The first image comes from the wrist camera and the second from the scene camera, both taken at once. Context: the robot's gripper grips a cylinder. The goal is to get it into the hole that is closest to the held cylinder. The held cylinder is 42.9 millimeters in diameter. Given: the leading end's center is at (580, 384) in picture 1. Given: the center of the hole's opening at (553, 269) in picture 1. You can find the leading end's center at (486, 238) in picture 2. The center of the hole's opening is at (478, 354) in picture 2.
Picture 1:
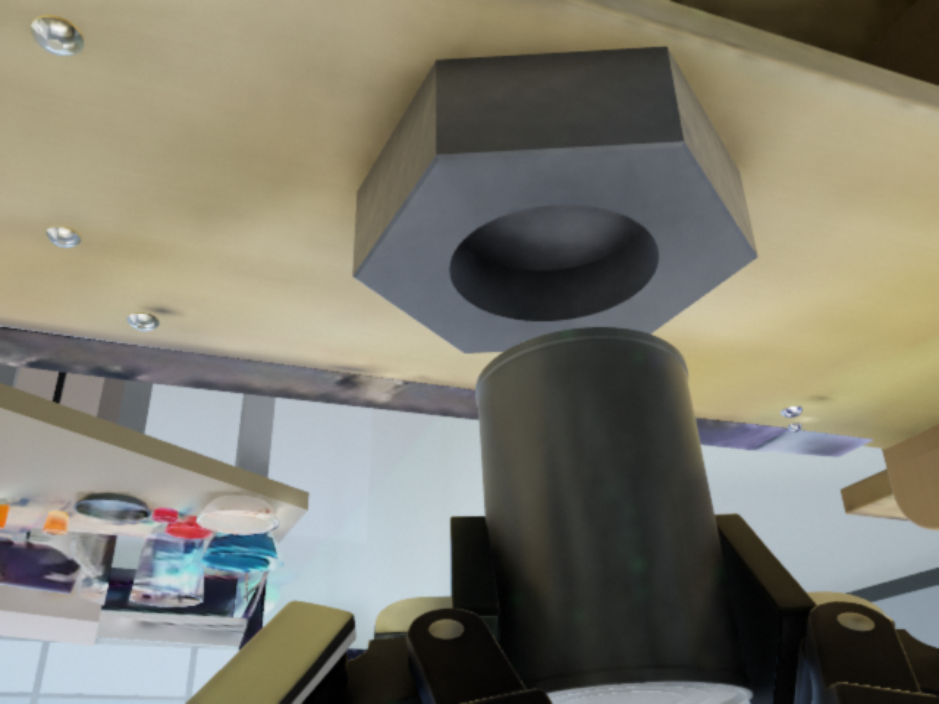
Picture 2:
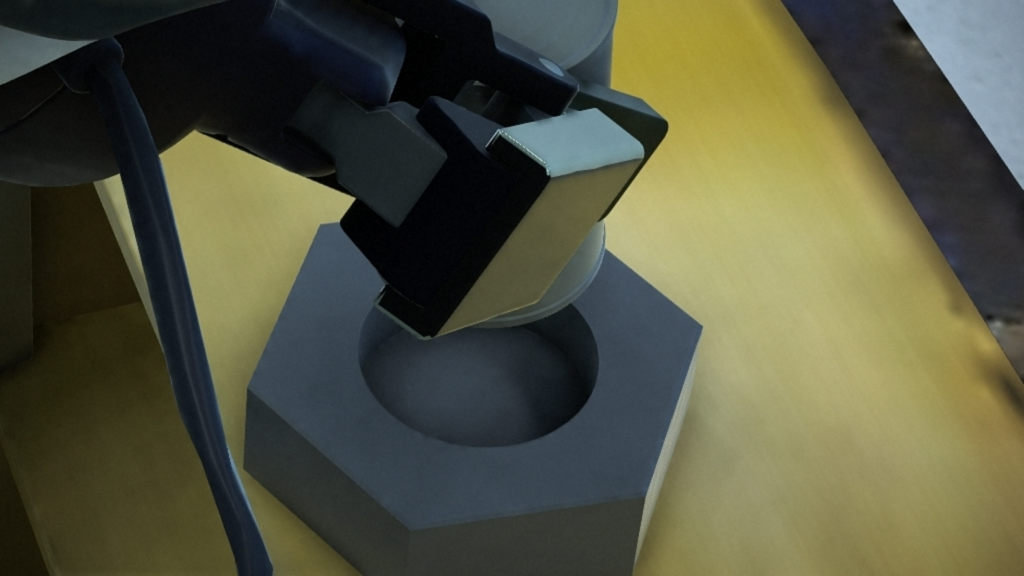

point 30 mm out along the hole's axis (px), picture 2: (491, 244)
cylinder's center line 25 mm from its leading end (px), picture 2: (488, 144)
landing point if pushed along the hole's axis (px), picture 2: (475, 335)

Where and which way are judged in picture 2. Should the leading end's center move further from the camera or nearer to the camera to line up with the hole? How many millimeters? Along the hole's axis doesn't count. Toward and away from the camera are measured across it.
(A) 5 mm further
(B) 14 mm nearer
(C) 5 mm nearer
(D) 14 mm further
C

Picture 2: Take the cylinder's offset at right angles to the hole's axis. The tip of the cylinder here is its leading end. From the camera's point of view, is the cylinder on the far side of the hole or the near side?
The far side
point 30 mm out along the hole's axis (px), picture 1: (563, 395)

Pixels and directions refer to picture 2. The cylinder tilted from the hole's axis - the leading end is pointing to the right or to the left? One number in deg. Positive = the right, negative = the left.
4

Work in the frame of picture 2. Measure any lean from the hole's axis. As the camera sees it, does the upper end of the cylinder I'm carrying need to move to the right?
Yes
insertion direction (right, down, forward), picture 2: [-0.09, 0.67, 0.74]

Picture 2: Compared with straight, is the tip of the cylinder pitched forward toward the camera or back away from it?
The tip is pitched back away from the camera.

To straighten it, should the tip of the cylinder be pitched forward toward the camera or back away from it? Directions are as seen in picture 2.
The tip should be pitched forward toward the camera.
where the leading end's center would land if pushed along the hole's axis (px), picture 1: (570, 275)

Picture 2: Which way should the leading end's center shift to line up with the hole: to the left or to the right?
right
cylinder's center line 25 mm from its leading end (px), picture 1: (595, 499)
